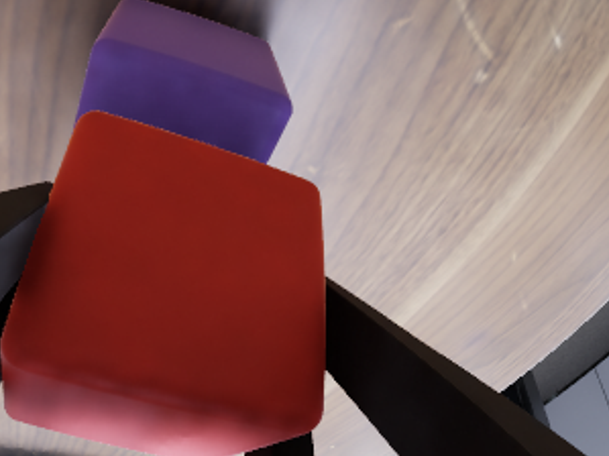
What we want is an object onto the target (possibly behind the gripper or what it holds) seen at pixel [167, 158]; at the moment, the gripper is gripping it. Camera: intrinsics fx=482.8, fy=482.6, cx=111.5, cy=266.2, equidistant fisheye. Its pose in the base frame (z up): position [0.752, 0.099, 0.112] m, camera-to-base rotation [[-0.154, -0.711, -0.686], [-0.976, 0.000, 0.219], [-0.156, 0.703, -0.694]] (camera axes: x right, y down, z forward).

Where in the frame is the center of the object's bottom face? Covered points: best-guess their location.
[173, 210]
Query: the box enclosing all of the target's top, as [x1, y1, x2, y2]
[58, 43, 296, 250]
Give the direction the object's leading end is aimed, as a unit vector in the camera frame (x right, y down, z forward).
[0.20, -0.84, 0.50]
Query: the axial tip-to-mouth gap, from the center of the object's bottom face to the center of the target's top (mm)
14 mm
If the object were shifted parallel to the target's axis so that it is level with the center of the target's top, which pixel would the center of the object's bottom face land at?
[177, 169]
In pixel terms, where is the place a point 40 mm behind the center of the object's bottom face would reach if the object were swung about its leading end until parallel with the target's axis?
[151, 398]
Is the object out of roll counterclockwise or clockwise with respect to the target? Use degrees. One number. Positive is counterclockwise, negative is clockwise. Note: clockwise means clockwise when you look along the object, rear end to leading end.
-0.6
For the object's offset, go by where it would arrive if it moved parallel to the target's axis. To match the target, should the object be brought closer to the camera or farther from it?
Closer
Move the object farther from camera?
No
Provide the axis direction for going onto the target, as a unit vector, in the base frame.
[0.00, 0.00, -1.00]
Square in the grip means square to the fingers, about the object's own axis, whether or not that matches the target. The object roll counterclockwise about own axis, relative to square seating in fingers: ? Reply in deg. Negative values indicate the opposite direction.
0.4
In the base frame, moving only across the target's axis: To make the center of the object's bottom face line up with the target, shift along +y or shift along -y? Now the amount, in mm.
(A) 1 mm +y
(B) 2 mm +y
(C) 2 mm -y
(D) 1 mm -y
B
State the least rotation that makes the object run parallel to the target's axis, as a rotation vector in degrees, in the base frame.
[5, 13, 0]
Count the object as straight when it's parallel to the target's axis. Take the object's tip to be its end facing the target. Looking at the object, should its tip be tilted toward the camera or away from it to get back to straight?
away
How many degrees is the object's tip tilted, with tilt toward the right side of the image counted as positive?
2.8°
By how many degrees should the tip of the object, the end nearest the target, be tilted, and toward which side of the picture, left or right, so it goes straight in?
2.8° to the left
